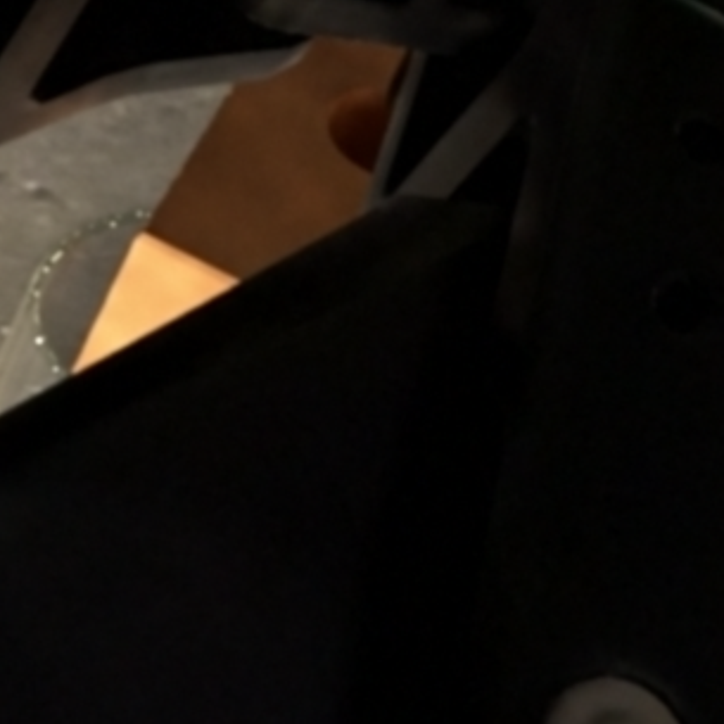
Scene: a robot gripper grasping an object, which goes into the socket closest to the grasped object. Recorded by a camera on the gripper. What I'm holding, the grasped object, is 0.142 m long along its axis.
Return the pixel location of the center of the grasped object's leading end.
[398, 103]
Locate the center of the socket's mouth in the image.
[376, 132]
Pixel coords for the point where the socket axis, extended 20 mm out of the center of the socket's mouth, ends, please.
[443, 17]
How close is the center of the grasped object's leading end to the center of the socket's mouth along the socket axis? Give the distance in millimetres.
2.5 mm
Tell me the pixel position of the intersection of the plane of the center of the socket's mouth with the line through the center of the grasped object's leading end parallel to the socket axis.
[391, 116]
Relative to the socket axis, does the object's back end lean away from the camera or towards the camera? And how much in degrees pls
Towards, 2°
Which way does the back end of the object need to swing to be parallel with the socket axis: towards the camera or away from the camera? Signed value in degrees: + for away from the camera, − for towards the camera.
+2
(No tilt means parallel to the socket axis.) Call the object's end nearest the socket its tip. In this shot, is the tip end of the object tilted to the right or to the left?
It's tilted to the left.
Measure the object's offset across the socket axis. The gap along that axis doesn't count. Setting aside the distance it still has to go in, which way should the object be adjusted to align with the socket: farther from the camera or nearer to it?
Nearer
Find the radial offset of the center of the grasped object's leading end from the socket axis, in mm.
2.9 mm
